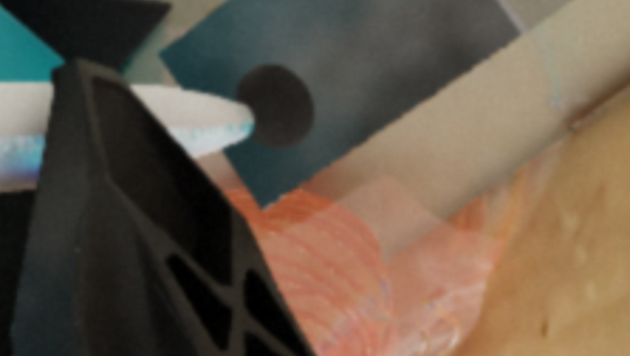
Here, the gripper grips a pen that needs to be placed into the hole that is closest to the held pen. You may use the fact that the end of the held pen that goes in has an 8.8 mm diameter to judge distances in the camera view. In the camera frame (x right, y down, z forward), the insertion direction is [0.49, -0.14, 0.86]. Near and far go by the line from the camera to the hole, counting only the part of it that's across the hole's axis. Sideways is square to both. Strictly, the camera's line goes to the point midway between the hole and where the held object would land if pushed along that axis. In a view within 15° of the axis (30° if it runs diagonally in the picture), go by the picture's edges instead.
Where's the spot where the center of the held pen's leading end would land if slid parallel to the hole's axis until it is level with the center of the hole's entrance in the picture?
[257, 112]

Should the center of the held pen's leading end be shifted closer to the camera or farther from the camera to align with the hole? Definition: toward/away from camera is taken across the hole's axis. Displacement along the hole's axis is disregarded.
Closer

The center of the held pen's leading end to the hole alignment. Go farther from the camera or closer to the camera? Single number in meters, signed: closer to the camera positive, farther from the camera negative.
0.002

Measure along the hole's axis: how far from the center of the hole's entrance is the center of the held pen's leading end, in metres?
0.004 m

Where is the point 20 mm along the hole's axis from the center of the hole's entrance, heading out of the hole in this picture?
[189, 155]

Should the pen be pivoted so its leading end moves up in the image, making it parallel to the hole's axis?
Yes

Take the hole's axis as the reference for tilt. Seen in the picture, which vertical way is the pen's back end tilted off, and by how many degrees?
Up, 13.4°

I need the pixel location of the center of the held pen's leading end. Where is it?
[242, 121]

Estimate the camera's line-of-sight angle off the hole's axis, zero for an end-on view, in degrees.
30.2

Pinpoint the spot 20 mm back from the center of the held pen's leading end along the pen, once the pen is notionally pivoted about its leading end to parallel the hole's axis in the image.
[152, 171]

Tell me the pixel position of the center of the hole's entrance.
[274, 106]

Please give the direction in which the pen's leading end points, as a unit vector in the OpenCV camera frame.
[0.57, 0.08, 0.82]
